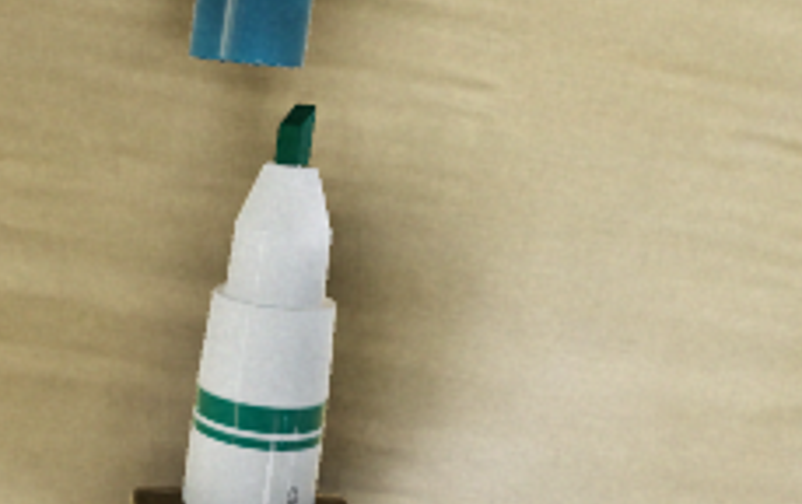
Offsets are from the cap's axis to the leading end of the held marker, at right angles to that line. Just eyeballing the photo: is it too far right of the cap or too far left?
It's too far right.
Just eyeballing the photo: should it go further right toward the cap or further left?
It should go further left.
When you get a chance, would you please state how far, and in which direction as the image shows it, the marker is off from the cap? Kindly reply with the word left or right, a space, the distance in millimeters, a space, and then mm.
right 7.7 mm
